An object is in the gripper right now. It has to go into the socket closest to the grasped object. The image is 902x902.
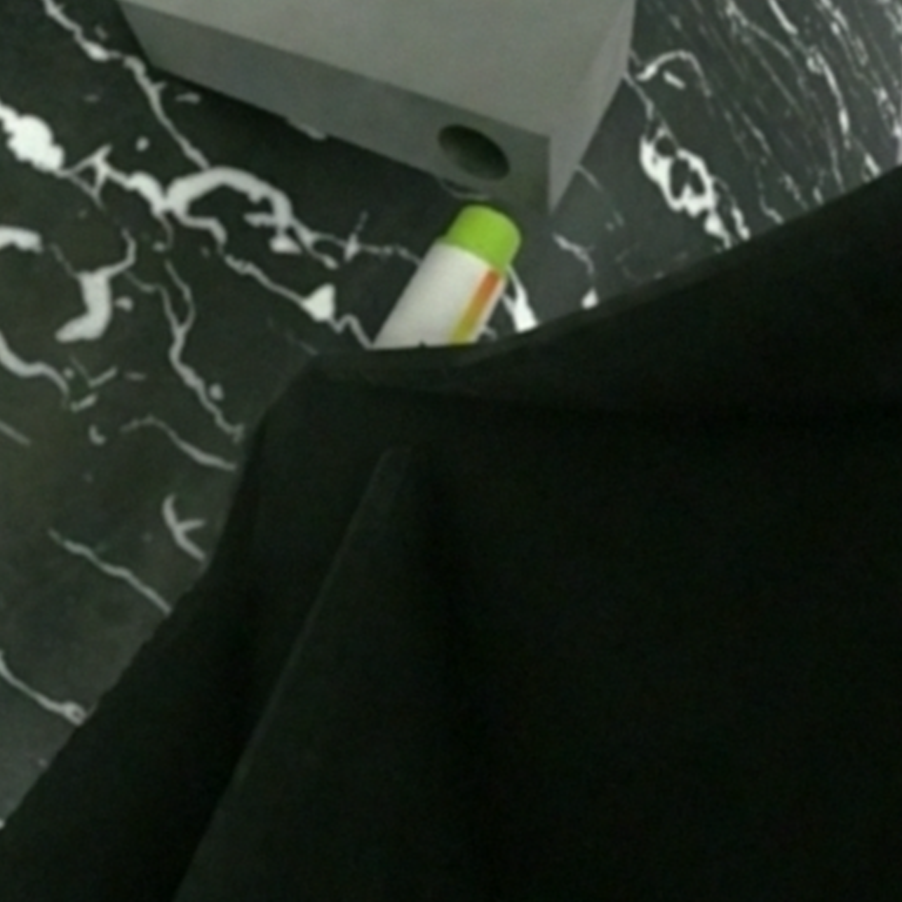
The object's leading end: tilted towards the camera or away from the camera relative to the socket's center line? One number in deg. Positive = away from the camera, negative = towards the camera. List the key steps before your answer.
If it were straight, the object would be seen about 63° from end-on
It's seen about 63° from end-on
Its rear end leans 63 - 63 = 0°
Answer: 0
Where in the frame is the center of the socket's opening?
(473, 153)
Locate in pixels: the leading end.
(491, 225)
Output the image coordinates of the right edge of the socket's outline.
(507, 174)
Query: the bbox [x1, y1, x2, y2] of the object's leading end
[462, 204, 521, 245]
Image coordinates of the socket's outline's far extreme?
(464, 171)
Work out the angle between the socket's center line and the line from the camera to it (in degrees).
59°
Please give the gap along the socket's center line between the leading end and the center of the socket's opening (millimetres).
9.5 mm
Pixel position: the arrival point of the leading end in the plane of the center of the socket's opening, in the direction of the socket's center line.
(521, 174)
